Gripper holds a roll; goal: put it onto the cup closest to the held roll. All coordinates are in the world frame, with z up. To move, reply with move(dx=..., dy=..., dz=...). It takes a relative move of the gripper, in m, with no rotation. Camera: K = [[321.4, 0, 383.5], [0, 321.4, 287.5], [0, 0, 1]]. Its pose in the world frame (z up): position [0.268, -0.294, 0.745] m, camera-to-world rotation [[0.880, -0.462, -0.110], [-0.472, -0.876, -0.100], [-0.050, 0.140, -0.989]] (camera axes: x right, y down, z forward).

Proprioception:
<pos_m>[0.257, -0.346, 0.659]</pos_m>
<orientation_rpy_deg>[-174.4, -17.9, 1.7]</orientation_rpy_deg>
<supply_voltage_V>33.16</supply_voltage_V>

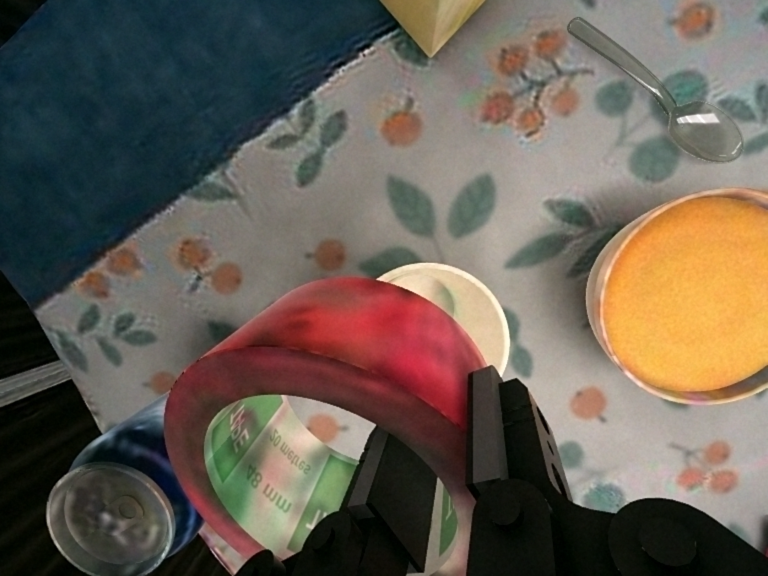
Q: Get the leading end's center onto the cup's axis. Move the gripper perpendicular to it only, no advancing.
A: move(dx=0.031, dy=0.001, dz=0.000)

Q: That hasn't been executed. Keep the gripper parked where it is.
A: move(dx=0.000, dy=0.000, dz=0.000)
